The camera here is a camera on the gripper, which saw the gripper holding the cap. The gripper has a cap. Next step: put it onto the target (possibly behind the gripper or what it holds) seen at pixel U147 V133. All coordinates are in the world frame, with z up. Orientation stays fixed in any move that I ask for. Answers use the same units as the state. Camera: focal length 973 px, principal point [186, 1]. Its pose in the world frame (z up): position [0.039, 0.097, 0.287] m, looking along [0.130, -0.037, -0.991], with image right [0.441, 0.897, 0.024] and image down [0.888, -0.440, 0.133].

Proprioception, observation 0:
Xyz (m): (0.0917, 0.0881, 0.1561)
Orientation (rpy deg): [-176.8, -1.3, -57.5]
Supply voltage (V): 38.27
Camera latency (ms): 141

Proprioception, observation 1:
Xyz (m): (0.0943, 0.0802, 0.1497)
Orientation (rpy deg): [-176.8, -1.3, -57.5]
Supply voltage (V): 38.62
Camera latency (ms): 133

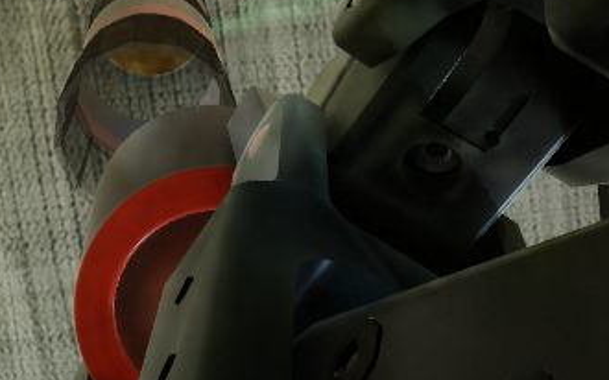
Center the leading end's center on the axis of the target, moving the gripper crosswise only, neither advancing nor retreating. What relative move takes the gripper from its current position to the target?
(-0.0148, -0.0045, 0.0000)
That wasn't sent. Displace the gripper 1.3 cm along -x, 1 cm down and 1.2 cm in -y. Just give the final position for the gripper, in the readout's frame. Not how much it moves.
(0.0813, 0.0682, 0.1397)
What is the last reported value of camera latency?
133 ms
